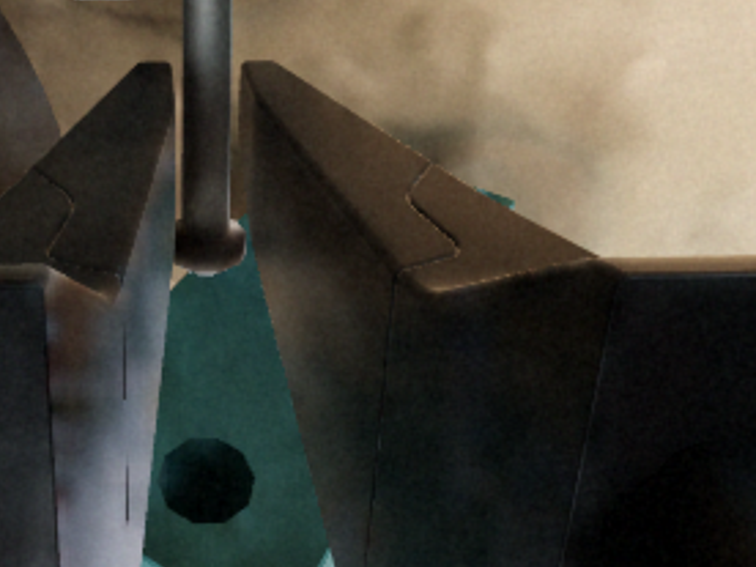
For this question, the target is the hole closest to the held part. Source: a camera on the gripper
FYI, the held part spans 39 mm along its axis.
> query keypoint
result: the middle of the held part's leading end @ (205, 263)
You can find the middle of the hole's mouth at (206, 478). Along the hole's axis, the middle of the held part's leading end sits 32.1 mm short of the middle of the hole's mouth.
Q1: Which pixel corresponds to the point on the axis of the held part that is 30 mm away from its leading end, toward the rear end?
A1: (207, 29)

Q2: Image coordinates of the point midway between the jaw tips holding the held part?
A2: (198, 102)

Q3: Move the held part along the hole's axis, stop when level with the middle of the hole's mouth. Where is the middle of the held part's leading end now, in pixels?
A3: (204, 454)

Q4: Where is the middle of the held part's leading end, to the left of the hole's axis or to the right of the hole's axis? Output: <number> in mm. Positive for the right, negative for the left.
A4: 0

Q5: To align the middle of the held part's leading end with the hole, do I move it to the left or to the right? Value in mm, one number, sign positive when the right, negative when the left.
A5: 0

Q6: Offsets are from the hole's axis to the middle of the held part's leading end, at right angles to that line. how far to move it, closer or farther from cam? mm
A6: closer, 4 mm

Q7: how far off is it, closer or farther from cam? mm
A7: farther, 4 mm

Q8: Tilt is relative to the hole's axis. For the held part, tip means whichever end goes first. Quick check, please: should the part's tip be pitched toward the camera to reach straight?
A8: No

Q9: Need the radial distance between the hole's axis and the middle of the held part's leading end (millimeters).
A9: 4 mm
